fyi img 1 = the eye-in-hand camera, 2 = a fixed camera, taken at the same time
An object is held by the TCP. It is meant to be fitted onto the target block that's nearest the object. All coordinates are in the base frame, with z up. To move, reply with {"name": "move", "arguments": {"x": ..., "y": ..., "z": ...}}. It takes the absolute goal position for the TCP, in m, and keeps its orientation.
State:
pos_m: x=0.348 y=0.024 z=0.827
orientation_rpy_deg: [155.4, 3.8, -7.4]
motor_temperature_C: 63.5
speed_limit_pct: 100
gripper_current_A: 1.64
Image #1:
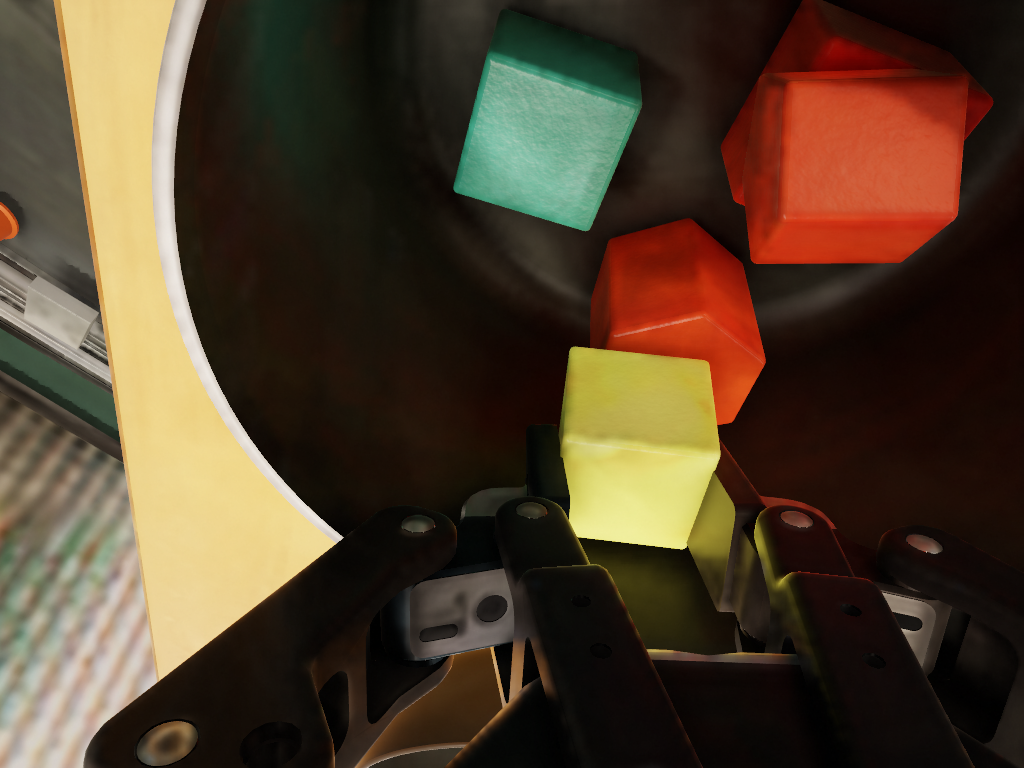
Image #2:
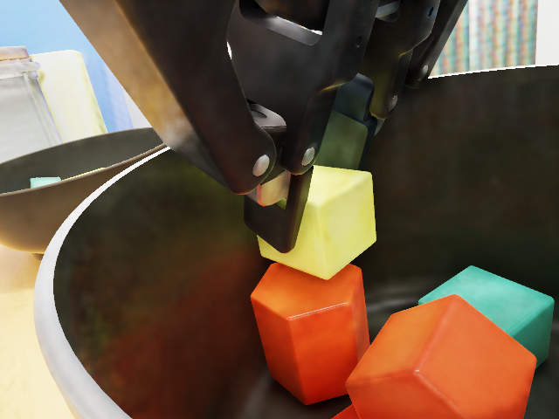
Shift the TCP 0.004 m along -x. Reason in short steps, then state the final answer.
Now at x=0.348 y=0.024 z=0.827
Move by x=-0.004 y=0.000 z=0.000
x: 0.348 - 0.004 = 0.344
y: 0.024 + 0.000 = 0.024
z: 0.827 + 0.000 = 0.827
So: {"name": "move", "arguments": {"x": 0.344, "y": 0.024, "z": 0.827}}

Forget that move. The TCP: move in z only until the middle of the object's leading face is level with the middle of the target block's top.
{"name": "move", "arguments": {"x": 0.348, "y": 0.024, "z": 0.820}}
